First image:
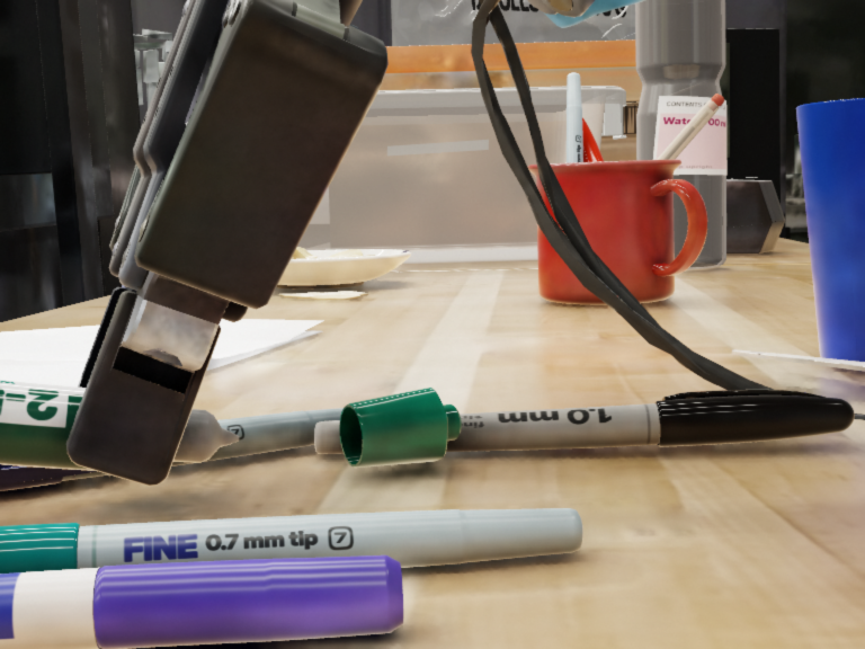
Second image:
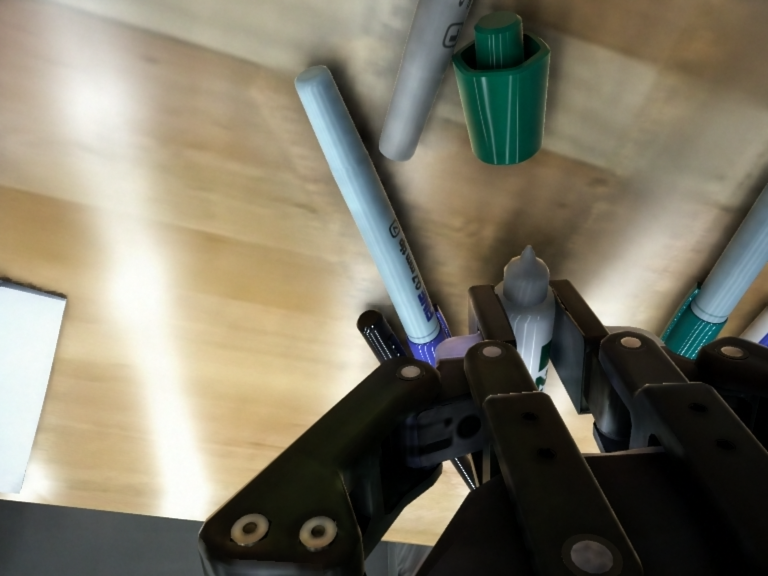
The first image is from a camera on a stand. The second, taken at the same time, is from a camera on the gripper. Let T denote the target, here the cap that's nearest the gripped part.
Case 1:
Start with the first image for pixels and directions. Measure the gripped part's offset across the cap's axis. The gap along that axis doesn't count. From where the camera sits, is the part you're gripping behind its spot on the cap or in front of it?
In front
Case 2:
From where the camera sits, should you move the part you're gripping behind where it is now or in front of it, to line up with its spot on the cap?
Behind
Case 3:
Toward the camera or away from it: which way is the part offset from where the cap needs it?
Toward
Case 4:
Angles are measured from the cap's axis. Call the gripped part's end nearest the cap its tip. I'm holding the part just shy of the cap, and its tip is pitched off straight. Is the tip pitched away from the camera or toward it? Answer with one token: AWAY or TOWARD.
TOWARD
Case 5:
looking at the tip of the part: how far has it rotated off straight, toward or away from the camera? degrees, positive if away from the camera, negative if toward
-7°
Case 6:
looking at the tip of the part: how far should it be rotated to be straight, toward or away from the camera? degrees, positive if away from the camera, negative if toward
+7°
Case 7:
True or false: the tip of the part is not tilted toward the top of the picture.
True
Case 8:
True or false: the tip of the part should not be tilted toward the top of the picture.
False
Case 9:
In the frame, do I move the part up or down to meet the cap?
down
